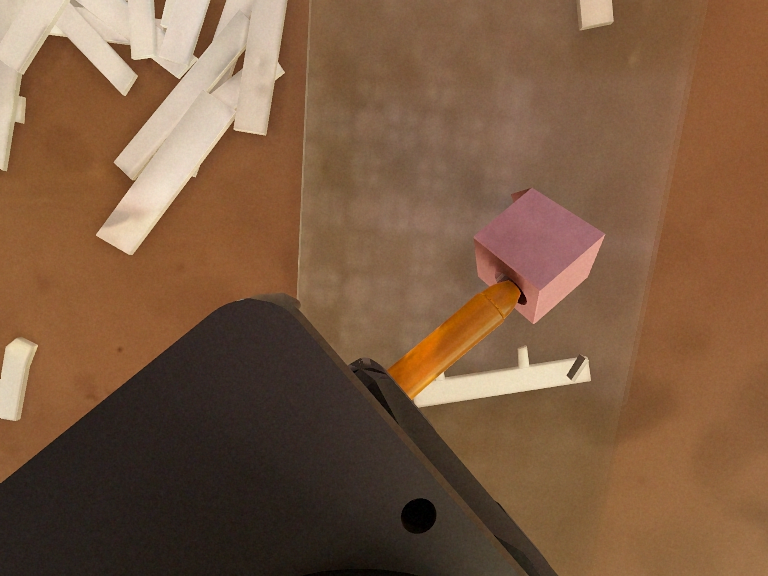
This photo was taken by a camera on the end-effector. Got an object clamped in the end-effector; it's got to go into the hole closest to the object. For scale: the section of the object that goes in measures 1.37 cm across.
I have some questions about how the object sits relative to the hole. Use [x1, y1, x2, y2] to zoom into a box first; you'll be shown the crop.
[350, 210, 560, 420]
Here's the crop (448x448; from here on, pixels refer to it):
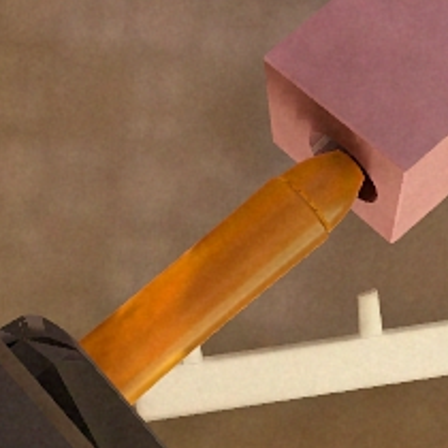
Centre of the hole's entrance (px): (341,167)
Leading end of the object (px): (350,164)
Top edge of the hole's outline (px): (309,134)
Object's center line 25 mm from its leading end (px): (239,258)
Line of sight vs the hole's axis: 71 deg
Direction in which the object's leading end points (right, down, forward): [0.76, -0.64, 0.01]
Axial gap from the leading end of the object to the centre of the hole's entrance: 1 mm
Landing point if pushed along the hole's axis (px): (356,159)

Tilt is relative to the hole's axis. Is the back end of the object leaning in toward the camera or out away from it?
away

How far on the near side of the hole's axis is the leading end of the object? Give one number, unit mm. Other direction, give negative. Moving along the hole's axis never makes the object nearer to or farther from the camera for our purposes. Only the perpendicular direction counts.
+8
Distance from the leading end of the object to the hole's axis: 8 mm
